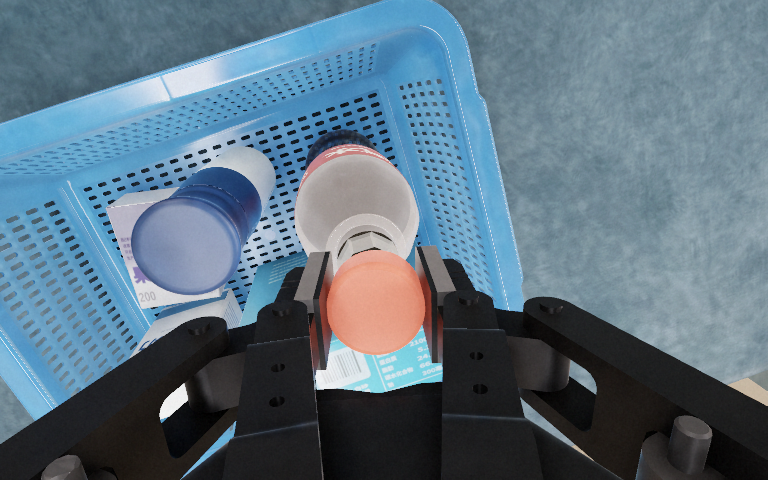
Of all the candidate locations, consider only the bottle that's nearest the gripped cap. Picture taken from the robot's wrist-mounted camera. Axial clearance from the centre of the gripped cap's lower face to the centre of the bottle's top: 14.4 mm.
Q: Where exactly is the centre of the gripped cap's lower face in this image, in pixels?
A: (376, 291)

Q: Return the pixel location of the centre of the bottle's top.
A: (371, 274)

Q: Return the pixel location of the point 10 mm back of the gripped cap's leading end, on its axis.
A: (375, 303)

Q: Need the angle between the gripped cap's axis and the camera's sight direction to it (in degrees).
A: 20

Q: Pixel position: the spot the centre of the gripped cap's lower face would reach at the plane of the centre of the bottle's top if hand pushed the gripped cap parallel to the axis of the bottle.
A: (371, 274)

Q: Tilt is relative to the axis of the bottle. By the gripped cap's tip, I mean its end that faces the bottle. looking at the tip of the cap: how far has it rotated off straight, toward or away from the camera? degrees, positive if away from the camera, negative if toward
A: +7°

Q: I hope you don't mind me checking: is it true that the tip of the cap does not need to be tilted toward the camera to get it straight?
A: No

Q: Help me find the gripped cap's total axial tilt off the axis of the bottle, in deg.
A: 9
